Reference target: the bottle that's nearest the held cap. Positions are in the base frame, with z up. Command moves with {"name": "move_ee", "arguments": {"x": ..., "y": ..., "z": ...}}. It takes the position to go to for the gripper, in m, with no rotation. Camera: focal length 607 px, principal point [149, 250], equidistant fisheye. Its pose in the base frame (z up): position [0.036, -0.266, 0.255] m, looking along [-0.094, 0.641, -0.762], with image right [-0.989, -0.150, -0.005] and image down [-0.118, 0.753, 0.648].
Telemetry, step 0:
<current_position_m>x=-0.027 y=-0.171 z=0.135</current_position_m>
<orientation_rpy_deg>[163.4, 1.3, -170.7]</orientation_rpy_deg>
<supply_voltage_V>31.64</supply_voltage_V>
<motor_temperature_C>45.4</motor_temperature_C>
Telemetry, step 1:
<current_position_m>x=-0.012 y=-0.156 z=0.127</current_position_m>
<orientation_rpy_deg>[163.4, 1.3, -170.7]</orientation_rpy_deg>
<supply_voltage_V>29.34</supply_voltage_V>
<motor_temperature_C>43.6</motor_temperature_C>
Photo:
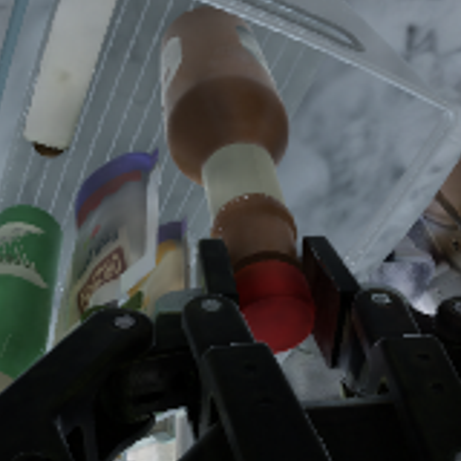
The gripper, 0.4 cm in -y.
{"name": "move_ee", "arguments": {"x": -0.012, "y": -0.160, "z": 0.127}}
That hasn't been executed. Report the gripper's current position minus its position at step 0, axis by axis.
x=0.015 y=0.015 z=-0.008
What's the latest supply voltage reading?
29.34 V
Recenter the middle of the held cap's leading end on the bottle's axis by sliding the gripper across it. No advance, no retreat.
{"name": "move_ee", "arguments": {"x": -0.012, "y": -0.158, "z": 0.127}}
